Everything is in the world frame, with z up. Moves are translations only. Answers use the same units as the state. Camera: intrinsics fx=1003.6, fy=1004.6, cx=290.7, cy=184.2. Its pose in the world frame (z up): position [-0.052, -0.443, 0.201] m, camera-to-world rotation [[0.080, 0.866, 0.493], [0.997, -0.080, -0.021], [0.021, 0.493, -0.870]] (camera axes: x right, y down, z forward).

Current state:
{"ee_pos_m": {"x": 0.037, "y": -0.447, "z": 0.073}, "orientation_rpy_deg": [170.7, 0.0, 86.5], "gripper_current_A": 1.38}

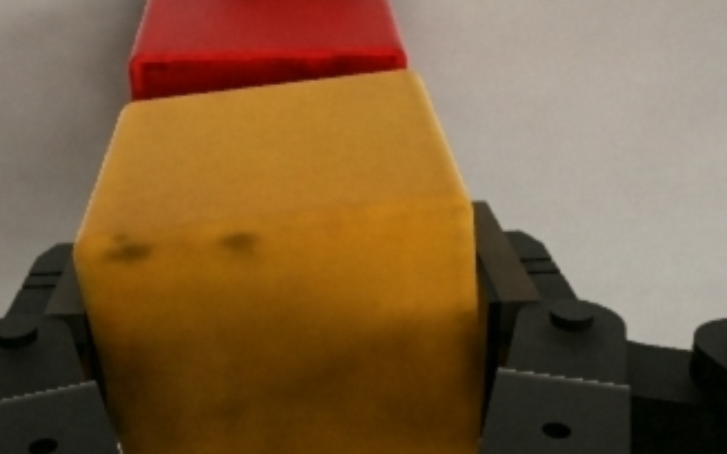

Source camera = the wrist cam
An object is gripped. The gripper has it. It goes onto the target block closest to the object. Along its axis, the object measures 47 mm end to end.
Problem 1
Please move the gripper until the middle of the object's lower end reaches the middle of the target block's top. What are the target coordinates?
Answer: {"x": 0.037, "y": -0.449, "z": 0.062}
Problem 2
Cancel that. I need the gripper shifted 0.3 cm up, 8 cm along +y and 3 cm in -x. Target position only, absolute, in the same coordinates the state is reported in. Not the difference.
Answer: {"x": 0.007, "y": -0.367, "z": 0.076}
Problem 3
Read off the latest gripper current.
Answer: 1.38 A
